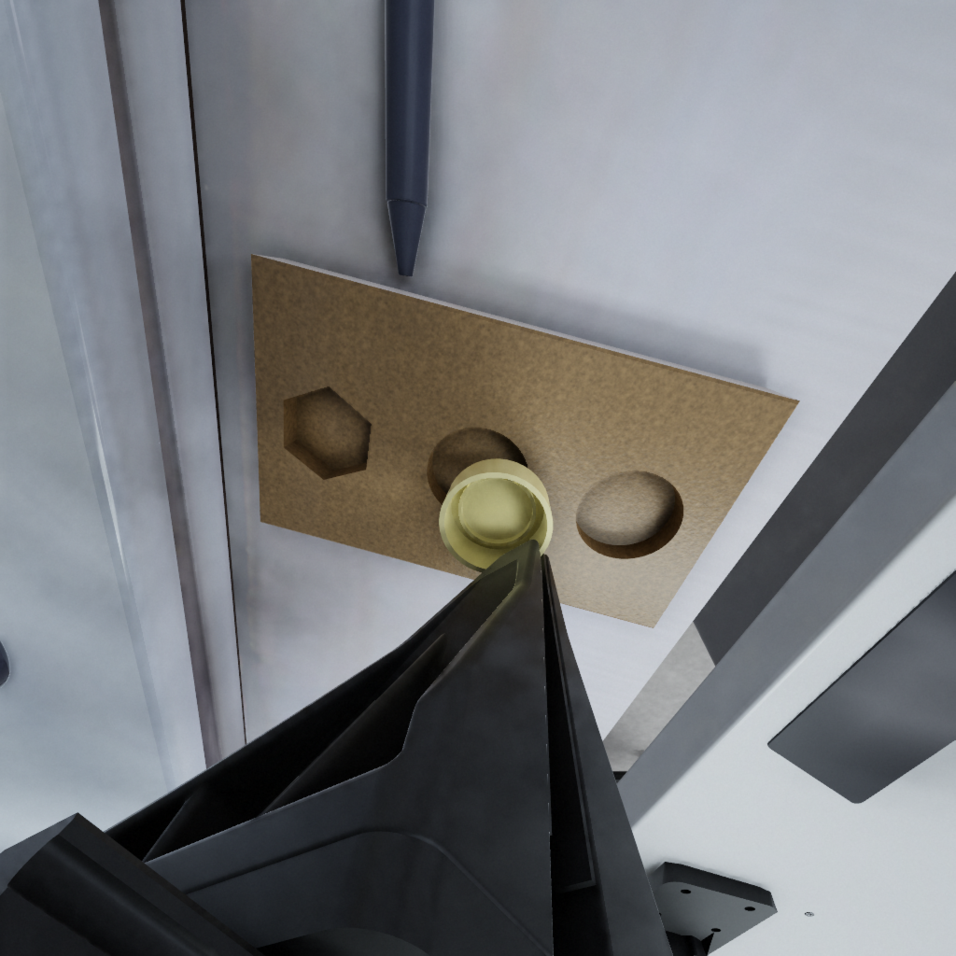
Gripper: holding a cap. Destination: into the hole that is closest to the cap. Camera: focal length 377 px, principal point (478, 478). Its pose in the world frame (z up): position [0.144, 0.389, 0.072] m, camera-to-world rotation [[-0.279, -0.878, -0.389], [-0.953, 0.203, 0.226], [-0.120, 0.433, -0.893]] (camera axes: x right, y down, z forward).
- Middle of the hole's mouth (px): (477, 476)
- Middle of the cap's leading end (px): (497, 506)
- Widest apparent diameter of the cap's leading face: 102 px
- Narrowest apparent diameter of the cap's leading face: 93 px
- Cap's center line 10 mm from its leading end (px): (495, 521)
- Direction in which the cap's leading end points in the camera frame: [0.10, -0.34, 0.94]
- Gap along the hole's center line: 9 mm
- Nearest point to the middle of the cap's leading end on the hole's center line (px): (473, 489)
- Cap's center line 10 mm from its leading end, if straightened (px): (494, 524)
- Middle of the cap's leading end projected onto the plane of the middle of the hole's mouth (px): (499, 492)
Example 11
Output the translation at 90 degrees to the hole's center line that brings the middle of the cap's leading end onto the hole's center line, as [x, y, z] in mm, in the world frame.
[7.2, 5.5, 0.0]
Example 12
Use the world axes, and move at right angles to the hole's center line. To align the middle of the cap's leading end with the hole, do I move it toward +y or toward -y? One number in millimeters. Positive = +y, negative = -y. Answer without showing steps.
+6
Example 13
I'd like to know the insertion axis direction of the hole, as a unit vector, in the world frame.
[0.00, 0.00, -1.00]
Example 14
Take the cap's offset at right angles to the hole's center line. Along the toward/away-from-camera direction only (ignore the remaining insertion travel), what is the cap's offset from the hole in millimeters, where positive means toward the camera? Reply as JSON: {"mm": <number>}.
{"mm": -4}
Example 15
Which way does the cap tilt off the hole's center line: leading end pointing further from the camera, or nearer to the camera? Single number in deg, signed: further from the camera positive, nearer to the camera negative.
+6
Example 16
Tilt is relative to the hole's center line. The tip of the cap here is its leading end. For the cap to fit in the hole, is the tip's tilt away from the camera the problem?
Yes
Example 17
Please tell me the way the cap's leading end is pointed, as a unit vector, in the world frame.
[-0.09, 0.05, -0.99]
